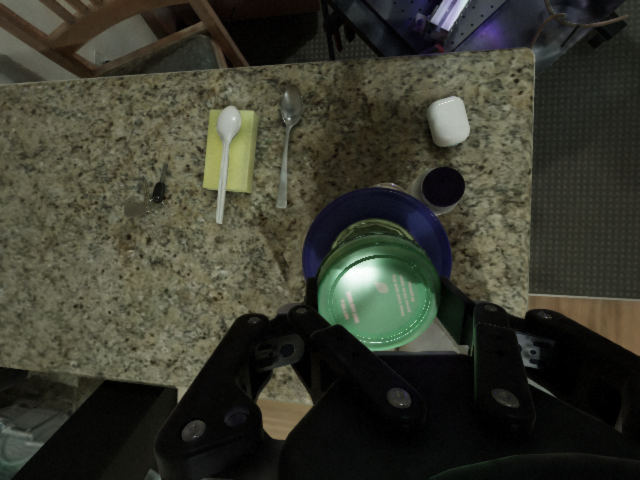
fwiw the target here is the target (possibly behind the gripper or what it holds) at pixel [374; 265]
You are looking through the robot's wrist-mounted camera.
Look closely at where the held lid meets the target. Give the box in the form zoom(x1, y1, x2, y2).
zoom(280, 170, 490, 380)
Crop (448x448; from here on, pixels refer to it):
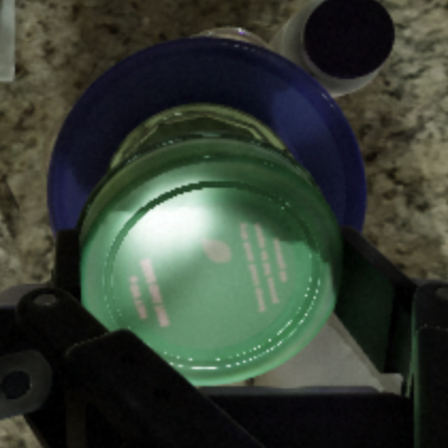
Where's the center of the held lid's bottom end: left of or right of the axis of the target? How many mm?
left, 1 mm
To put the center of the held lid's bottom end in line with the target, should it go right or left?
right
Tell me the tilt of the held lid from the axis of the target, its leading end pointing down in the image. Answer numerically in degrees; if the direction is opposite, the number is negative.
-19
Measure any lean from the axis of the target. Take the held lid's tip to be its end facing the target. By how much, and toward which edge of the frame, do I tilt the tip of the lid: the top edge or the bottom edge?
19° toward the bottom edge
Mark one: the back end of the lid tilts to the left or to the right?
right
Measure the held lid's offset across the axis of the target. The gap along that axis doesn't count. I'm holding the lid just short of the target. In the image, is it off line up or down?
down
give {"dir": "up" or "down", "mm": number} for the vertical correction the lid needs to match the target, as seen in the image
{"dir": "up", "mm": 11}
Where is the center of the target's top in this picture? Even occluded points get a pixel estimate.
(200, 204)
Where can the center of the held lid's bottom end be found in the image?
(201, 252)
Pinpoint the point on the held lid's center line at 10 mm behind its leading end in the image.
(208, 271)
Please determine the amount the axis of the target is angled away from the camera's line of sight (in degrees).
6°
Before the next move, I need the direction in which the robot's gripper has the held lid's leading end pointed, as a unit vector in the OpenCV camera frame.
[0.00, -0.33, 0.94]
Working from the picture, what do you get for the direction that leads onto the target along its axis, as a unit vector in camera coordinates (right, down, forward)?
[0.15, 0.00, 0.99]
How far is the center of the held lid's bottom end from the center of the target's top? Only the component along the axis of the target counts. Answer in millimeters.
Hard to tell when looking along the axis: about 15 to 35 mm. A side view would settle it.
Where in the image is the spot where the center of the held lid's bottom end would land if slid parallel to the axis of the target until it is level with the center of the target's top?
(196, 235)
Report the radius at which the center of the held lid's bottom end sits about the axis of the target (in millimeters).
11 mm
